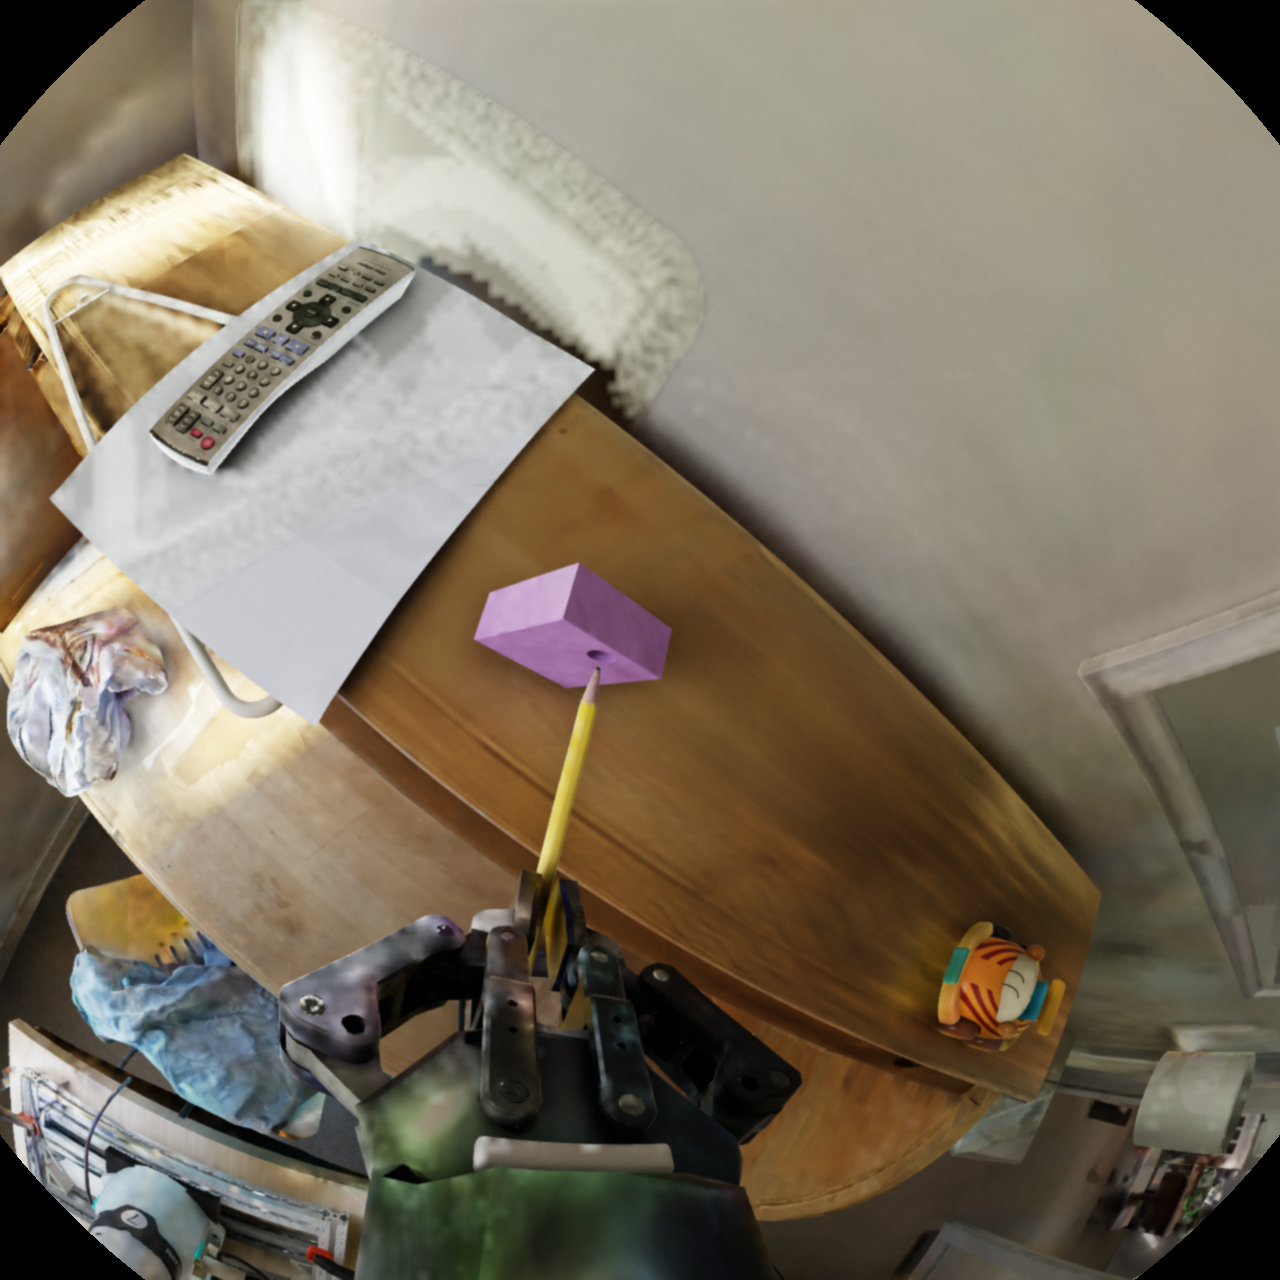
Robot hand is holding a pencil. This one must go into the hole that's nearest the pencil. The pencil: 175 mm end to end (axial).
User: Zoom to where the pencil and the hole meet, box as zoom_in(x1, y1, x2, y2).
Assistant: zoom_in(520, 630, 640, 750)
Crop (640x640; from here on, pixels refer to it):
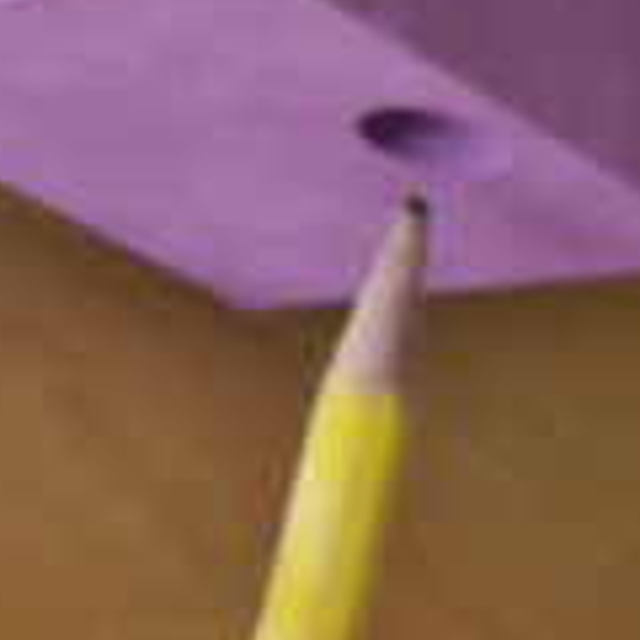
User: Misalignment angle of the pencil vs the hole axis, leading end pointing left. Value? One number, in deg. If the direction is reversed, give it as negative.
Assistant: -1
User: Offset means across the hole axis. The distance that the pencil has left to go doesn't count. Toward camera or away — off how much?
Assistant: 2 mm away from the camera.
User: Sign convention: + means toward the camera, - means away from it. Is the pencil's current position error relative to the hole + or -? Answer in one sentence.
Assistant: The error is -.
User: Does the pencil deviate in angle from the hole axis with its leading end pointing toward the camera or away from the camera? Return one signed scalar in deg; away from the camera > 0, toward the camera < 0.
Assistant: -1
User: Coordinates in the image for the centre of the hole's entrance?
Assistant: (435, 141)
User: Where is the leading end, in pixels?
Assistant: (418, 197)
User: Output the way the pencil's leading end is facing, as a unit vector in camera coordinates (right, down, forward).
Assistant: [0.22, -0.90, 0.38]
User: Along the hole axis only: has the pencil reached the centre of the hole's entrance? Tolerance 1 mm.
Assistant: no
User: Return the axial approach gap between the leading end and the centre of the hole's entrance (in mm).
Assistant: 4 mm
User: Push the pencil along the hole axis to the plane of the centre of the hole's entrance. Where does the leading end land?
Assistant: (429, 152)
